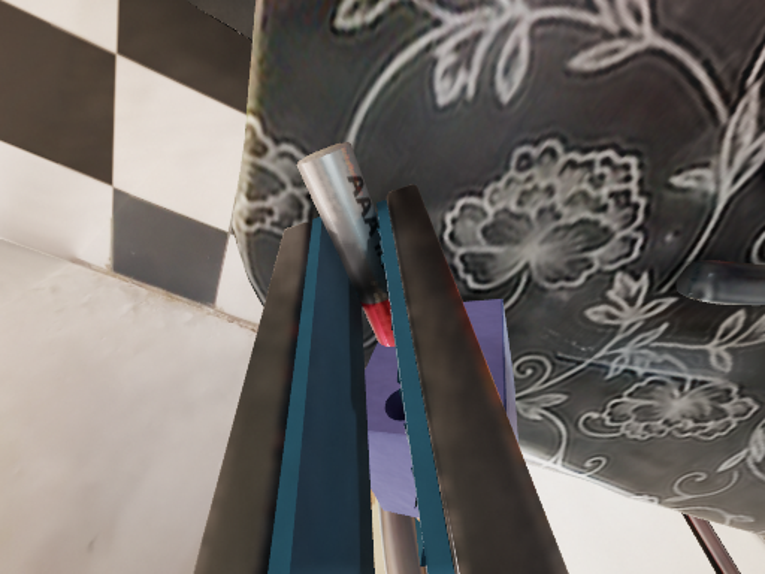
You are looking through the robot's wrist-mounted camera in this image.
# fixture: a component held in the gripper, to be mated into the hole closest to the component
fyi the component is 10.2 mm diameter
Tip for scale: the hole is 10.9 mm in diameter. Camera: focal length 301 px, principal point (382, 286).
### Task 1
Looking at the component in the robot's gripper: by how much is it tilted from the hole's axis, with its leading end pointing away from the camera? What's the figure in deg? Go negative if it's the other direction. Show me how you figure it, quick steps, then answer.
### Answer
Leading end at (398, 335)
30 mm back along its center line: (352, 224)
If it were straight, that would be at (358, 220)
The difference has a component of 1.3 px toward the camera
At about 1.19 px/mm, that's 1.3 / 1.19 = 1.1 mm
Its tail end leans asin(1.1 / 30) = 2° that way, so its leading end points away from the camera
So: +2
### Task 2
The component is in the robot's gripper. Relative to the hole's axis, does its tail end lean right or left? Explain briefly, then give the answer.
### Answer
Leading end at (398, 335)
30 mm back along its center line: (352, 224)
If it were straight, that would be at (358, 220)
The difference has a component of 7.1 px left
At about 4.99 px/mm, that's 7.1 / 4.99 = 1.4 mm
Its tail end leans asin(1.4 / 30) = 3° that way, so its leading end points right
So: Left
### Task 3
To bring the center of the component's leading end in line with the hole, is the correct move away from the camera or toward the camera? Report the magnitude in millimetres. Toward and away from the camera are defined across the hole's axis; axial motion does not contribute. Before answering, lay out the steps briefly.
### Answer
Leading end at (398, 335), hole at (403, 403)
Gap along the axis ≈ 21.9 mm
Pushed straight in, it lands at (420, 397)
Its miss has a component of 0.2 px away from the camera
Scale that way ≈ 2.84 px/mm
Offset = 0.2 / 2.84 = 0.1 mm
So: Toward, 0.1 mm
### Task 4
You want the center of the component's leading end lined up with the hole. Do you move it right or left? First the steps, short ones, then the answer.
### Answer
Leading end at (398, 335), hole at (403, 403)
Gap along the axis ≈ 21.9 mm
Pushed straight in, it lands at (420, 397)
Its miss has a component of 17.6 px right
Scale that way ≈ 3.6 px/mm
Offset = 17.6 / 3.6 = 4.9 mm
So: Left
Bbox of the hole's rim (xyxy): [384, 388, 422, 420]
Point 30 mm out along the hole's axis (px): (369, 316)
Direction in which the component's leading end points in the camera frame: [0.33, 0.81, 0.48]
